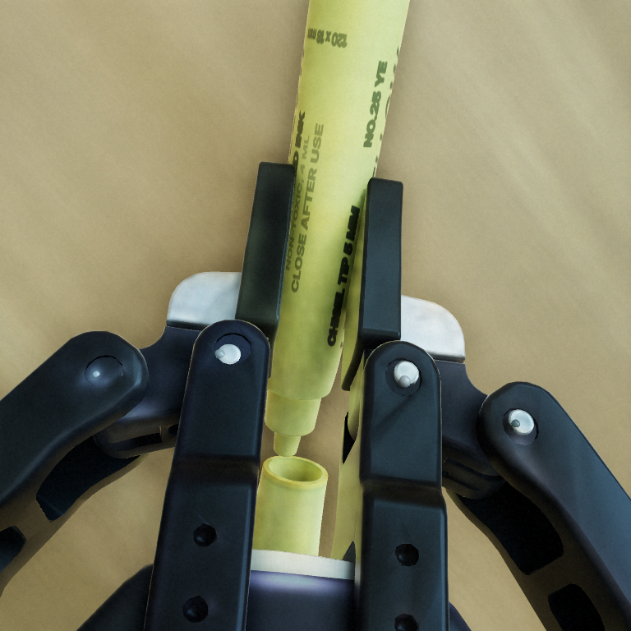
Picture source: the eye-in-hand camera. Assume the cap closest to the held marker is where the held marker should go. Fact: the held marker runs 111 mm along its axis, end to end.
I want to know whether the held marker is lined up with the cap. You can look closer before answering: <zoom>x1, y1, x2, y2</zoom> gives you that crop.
<zoom>170, 310, 360, 500</zoom>
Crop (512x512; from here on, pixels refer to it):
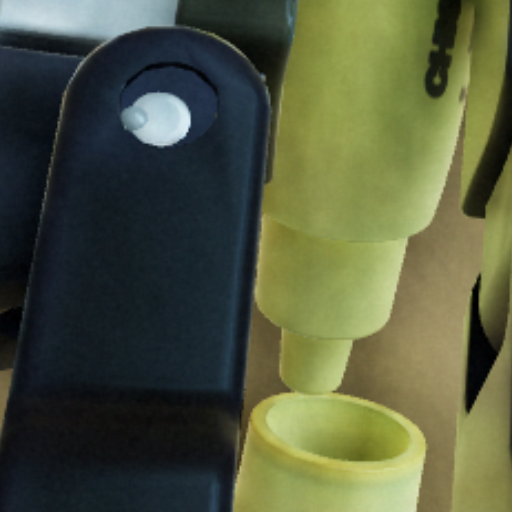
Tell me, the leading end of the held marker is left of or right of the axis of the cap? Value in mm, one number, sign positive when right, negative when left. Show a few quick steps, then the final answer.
Leading end at [306, 398], cap at [339, 428]
Gap along the axis ≈ 2.8 mm
Pushed straight in, it lands at [301, 428]
Its miss has a component of 37.1 px left
Scale that way ≈ 11.72 px/mm
Offset = 37.1 / 11.72 = 3.2 mm
So: -3.2
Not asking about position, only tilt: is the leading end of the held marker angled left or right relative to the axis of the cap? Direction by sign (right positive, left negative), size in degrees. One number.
1
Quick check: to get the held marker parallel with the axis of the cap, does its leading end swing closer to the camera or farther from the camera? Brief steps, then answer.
If it were straight, the held marker would be seen about 67° from end-on
It's seen about 58° from end-on
Its back end leans 67 - 58 = 9° closer to the camera, so its leading end points farther from the camera
So: closer
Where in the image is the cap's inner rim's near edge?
[333, 459]
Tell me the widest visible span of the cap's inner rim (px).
145 px
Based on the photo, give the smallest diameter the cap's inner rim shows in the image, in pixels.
60 px
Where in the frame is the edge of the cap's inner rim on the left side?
[267, 415]
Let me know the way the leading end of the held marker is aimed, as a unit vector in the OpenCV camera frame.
[-0.16, 0.92, 0.35]
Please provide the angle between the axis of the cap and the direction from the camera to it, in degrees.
66°
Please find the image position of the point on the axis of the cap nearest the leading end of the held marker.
[344, 399]
